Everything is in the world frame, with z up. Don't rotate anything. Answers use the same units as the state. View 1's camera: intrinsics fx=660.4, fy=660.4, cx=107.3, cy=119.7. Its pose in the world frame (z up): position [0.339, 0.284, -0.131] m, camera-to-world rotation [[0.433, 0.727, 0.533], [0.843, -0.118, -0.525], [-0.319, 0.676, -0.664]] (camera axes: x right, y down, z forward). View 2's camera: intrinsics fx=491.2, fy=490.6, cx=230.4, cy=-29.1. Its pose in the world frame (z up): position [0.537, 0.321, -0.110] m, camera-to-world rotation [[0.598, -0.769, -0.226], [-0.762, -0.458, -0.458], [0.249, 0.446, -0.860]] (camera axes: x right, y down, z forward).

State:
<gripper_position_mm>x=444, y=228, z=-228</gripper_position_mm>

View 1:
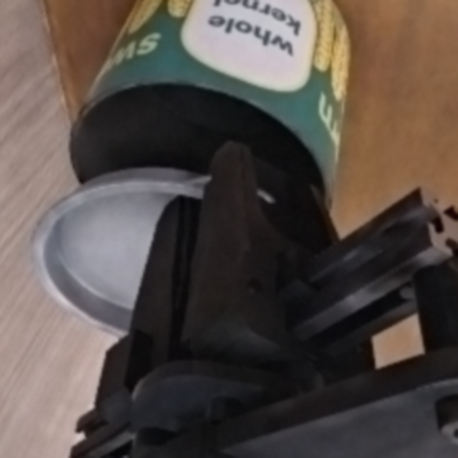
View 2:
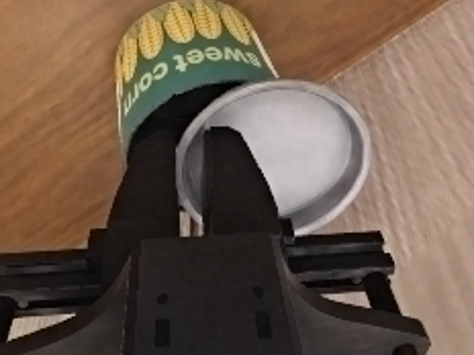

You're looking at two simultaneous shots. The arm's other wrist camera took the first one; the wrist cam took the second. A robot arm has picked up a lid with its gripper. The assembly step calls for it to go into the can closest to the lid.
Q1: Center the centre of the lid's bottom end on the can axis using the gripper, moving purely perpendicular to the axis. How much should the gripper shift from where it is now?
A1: x=-14, y=11, z=0
